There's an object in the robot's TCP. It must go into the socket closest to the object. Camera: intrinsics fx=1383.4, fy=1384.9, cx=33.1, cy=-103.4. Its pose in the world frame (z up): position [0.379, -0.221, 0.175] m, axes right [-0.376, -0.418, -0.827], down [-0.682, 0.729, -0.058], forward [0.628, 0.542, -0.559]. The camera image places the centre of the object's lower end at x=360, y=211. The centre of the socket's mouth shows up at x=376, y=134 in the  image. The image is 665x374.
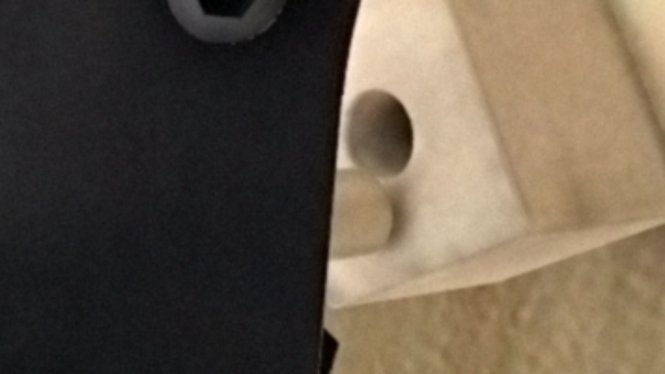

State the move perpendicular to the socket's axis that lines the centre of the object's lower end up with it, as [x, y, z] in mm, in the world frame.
[5.3, -6.1, 0.0]

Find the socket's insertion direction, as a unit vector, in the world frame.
[0.00, 0.00, -1.00]

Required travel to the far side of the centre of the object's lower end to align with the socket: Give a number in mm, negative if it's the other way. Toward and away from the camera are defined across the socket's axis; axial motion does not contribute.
-2.0

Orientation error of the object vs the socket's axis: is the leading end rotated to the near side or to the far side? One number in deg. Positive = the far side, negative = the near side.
0

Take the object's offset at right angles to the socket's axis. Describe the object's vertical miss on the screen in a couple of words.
Too far down

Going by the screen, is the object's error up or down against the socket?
The error is down on the screen.

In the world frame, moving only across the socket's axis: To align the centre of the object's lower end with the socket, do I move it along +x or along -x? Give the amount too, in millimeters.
5.3 mm +x
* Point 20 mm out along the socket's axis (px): x=237, y=142
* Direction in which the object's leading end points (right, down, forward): [0.83, 0.04, 0.56]
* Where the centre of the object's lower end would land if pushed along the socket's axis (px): x=371, y=209
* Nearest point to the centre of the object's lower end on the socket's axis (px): x=365, y=135
